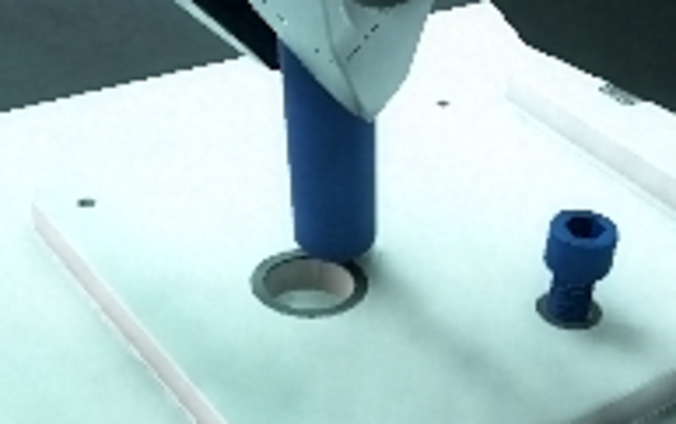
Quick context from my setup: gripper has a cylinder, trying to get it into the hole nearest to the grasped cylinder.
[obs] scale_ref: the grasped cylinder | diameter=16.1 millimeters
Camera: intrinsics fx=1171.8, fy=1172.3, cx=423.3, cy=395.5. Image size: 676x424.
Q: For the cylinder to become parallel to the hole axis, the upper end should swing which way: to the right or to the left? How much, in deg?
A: 3° right

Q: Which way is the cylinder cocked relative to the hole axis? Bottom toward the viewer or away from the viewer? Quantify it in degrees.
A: 13° away

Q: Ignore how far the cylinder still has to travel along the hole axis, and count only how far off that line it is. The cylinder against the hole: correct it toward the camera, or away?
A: toward the camera

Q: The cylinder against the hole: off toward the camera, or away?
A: away

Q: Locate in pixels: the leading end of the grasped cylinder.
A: [335, 233]

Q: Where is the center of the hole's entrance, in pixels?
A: [309, 282]

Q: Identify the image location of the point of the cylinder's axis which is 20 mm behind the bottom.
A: [332, 155]

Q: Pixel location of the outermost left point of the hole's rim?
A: [263, 280]

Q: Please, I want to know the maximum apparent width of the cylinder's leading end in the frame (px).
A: 84

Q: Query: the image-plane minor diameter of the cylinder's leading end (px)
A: 61

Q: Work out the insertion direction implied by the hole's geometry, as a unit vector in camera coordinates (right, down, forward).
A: [-0.08, 0.75, 0.66]

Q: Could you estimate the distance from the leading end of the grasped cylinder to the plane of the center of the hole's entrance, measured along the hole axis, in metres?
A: 0.005

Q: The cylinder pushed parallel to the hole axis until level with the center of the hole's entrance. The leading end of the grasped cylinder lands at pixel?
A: [334, 253]
